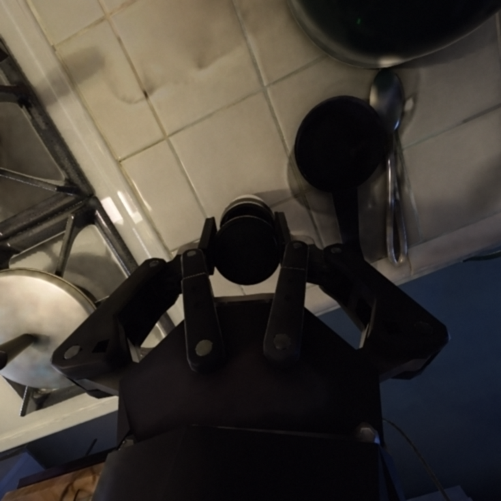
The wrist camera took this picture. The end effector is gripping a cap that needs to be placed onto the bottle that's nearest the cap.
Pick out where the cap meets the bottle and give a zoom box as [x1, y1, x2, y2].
[170, 180, 330, 340]
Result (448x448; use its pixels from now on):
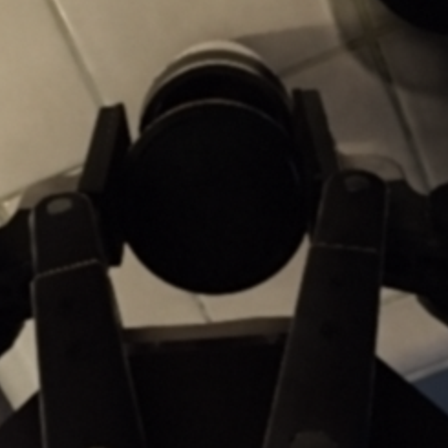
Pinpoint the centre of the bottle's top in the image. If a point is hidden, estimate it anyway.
(216, 144)
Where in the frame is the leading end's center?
(215, 191)
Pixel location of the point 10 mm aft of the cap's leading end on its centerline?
(214, 199)
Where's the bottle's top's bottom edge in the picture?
(217, 220)
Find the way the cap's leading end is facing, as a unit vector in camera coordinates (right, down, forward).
[0.01, -0.21, 0.98]
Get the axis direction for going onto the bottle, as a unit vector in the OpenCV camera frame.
[0.00, -0.27, 0.96]
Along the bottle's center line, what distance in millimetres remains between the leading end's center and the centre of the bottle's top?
Hard to tell when looking along the axis: roughly 0 to 14 mm. A side view would settle it.
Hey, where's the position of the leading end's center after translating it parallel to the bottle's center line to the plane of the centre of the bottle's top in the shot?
(215, 184)
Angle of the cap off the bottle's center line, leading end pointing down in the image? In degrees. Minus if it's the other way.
+4
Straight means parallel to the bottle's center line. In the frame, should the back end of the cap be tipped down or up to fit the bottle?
down
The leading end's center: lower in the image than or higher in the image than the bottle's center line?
lower
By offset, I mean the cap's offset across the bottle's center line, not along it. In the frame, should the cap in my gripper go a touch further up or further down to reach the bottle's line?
up
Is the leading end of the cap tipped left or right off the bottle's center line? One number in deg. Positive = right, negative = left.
+1
